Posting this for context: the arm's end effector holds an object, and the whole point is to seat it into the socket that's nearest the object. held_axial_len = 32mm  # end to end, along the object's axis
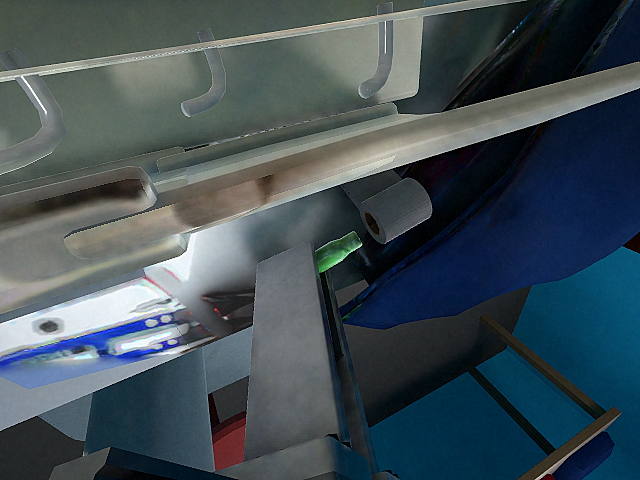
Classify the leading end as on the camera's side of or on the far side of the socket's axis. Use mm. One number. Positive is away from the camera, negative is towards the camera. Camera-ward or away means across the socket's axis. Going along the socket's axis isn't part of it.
8.8
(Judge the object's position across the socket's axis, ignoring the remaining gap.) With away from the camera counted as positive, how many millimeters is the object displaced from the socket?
8.8 mm
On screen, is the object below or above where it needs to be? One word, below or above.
below
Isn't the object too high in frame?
No
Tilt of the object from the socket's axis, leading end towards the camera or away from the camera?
towards
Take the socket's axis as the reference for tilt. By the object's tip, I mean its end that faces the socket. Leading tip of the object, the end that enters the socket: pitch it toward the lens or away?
Away
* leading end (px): (358, 237)
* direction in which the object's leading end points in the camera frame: [0.85, -0.52, -0.13]
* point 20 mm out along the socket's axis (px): (334, 244)
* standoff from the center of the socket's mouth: 6.4 mm
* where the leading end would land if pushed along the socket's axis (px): (369, 231)
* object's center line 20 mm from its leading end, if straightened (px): (323, 257)
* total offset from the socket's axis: 9.2 mm
